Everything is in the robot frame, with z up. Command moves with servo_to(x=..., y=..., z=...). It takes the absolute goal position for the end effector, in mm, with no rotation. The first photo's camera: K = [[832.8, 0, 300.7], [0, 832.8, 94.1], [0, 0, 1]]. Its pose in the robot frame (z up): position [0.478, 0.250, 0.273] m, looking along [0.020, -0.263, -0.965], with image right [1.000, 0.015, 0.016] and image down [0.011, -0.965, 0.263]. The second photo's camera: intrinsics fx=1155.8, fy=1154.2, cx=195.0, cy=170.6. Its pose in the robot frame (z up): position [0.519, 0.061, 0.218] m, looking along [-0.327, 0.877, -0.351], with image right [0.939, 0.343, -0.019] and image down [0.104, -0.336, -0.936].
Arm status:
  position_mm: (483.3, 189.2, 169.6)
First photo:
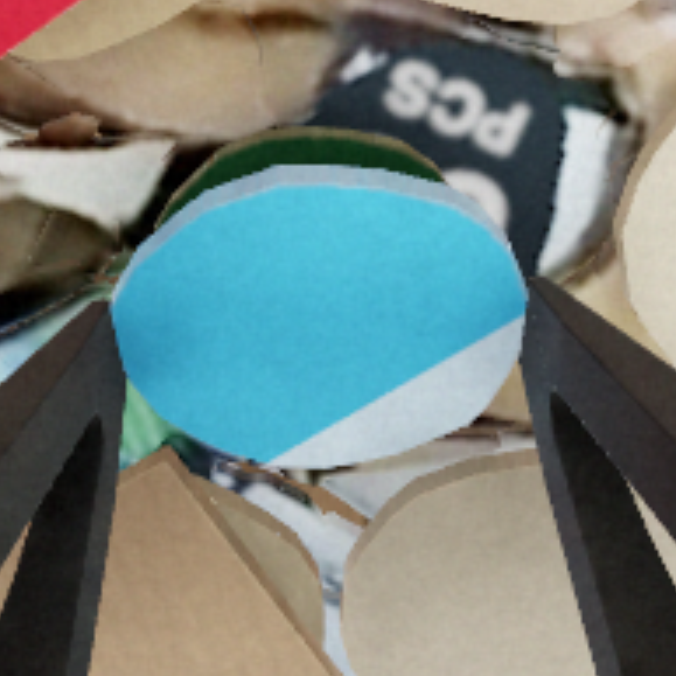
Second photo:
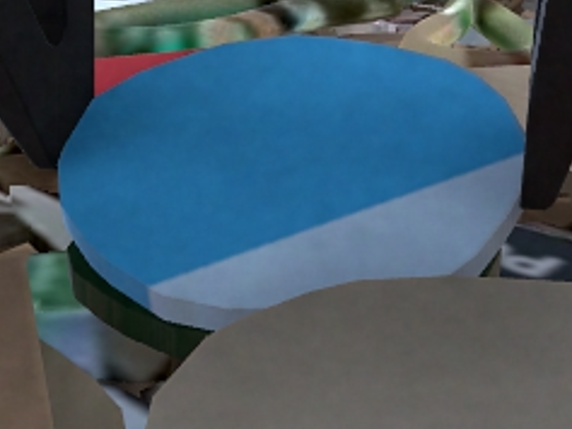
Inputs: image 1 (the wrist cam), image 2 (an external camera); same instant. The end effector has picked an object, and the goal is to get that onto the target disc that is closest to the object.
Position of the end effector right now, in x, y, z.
(483.3, 189.2, 169.6)
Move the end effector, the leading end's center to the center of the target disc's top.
servo_to(x=483.3, y=188.4, z=161.5)
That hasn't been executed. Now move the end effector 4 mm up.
servo_to(x=483.3, y=189.2, z=173.6)
